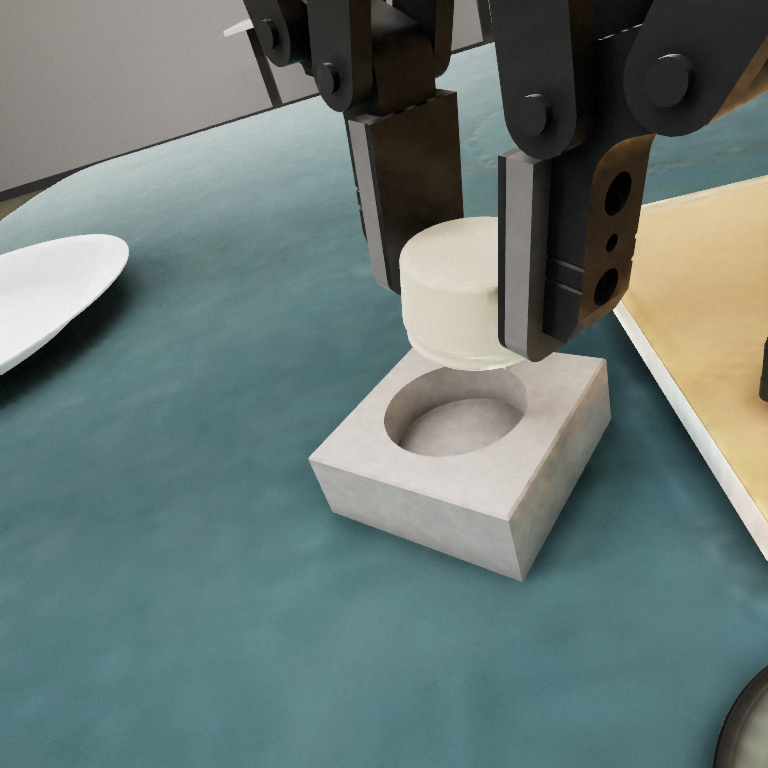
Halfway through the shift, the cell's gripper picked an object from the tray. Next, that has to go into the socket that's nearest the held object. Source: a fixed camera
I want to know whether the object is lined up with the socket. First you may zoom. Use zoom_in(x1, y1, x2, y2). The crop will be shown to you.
zoom_in(220, 220, 650, 650)
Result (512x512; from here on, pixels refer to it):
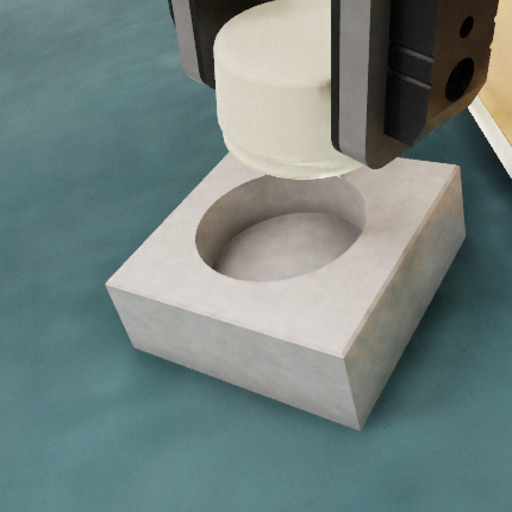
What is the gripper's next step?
Swing the object's tail end 9° left and 4° farther from the camera, pivoting on its lower end. Move the object 8.9 mm left and 1.8 mm closer to the camera. Then guide it straight in.
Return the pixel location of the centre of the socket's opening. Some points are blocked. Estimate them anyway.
(278, 221)
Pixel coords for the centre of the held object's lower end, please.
(306, 128)
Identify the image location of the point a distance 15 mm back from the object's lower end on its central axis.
(304, 54)
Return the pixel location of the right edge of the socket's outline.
(365, 201)
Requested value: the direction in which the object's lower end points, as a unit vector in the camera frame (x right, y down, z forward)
[0.12, 0.77, 0.63]
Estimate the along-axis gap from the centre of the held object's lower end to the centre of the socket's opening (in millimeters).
17.5 mm
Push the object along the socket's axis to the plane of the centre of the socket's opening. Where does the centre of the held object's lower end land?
(323, 205)
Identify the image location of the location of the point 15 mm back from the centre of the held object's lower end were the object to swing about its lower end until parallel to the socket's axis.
(290, 53)
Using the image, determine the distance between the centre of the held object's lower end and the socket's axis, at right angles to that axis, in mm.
9.1 mm
